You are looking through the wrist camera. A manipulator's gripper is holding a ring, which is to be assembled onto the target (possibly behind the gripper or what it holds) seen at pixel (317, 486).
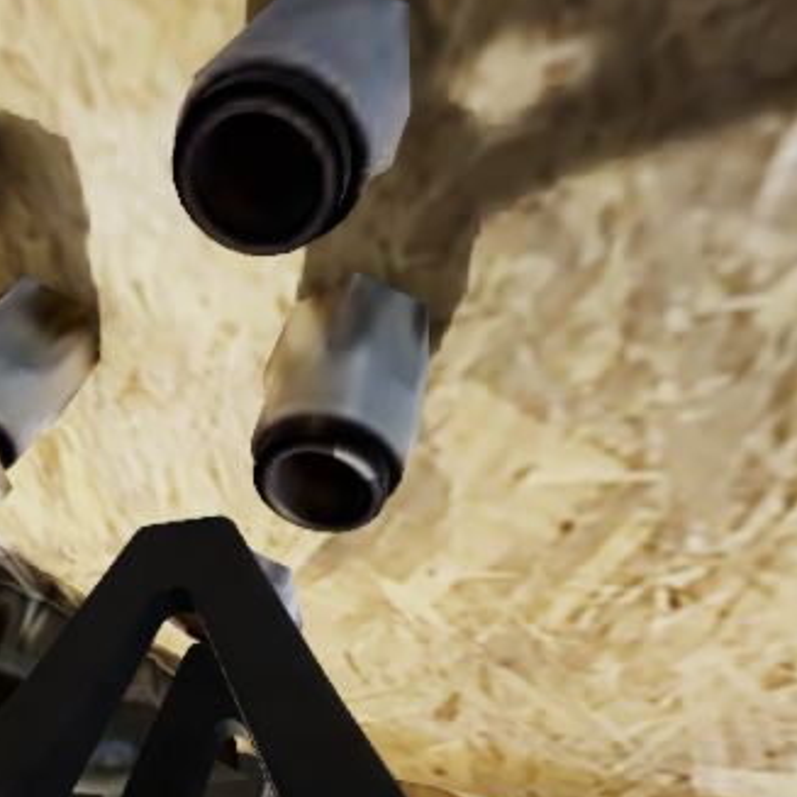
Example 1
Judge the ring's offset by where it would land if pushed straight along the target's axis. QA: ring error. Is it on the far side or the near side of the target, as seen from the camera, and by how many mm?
Far side, 15 mm
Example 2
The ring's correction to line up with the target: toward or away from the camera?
Toward
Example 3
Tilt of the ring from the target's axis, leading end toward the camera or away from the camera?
toward
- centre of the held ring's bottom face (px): (220, 586)
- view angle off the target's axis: 46 degrees
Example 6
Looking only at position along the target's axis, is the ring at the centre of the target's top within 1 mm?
no
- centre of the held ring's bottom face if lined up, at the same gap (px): (297, 552)
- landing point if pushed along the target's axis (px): (243, 523)
